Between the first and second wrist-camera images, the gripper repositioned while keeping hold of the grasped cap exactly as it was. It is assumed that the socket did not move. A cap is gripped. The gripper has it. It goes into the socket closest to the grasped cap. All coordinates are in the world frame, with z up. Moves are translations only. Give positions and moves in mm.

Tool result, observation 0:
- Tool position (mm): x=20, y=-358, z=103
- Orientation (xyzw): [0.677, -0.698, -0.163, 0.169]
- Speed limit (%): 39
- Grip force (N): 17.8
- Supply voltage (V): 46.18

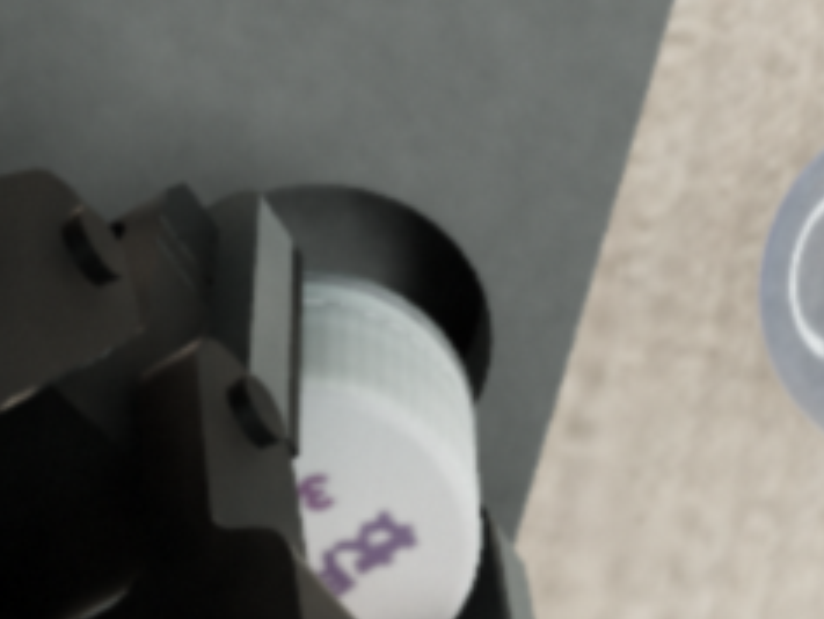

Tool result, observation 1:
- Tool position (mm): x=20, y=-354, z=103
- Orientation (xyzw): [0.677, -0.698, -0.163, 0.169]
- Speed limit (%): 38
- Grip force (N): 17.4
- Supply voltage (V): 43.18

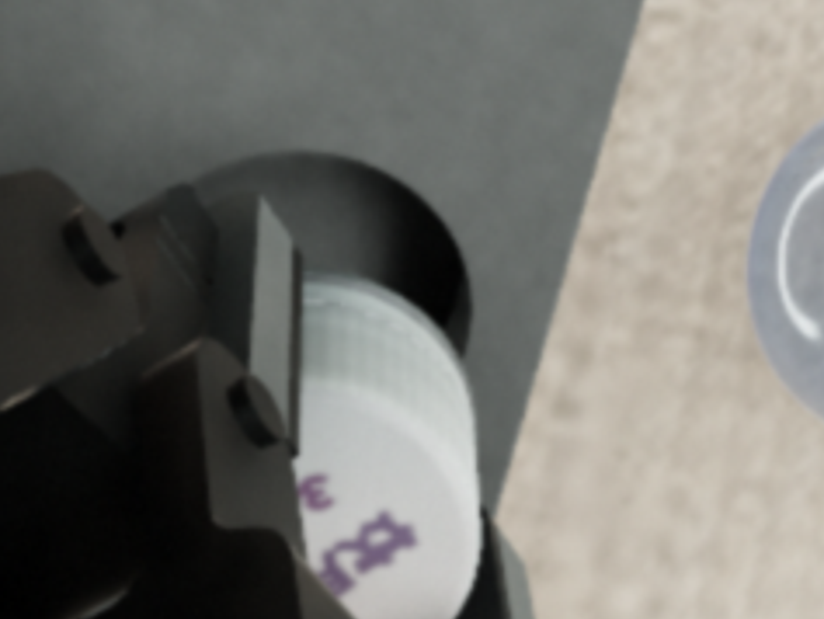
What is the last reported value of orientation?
[0.677, -0.698, -0.163, 0.169]
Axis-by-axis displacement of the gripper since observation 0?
x=0, y=4, z=0
